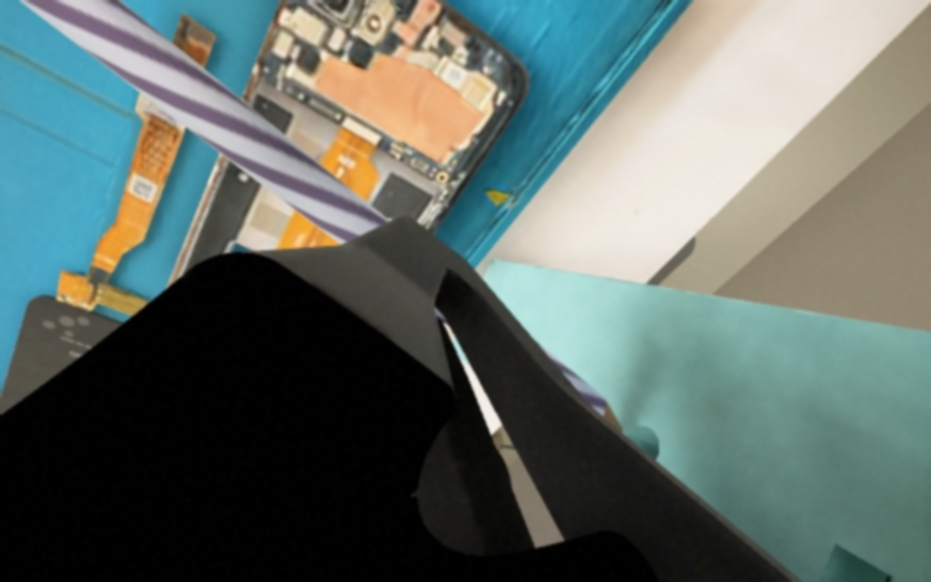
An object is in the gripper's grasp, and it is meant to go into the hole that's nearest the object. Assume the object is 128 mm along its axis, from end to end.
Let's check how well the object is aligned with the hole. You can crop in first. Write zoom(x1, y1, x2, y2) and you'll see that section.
zoom(530, 360, 680, 510)
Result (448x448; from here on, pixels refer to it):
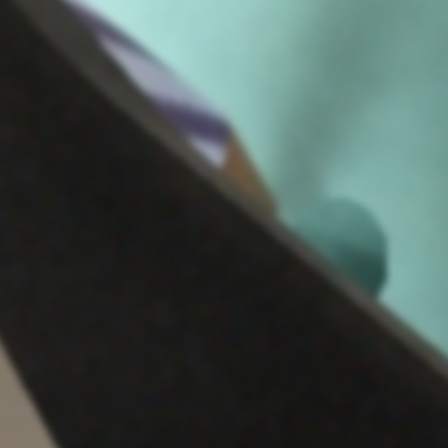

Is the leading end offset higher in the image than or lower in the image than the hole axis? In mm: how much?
higher, 1.3 mm

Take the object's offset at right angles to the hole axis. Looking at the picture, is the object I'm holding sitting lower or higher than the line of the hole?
higher

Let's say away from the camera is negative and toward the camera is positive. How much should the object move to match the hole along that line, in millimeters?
+4.3 mm

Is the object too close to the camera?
No.

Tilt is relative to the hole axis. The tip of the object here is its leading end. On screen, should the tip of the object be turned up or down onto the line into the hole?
up

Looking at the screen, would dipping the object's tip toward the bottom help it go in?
No

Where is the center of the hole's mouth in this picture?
[331, 264]

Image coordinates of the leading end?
[260, 214]

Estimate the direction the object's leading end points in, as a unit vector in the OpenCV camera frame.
[0.72, 0.59, 0.37]

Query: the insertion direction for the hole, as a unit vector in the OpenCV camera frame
[0.83, 0.41, 0.38]

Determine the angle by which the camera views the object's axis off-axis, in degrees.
45 deg

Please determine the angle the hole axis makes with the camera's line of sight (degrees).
43 deg

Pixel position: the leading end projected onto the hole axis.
[300, 251]

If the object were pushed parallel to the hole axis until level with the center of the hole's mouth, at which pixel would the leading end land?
[290, 227]
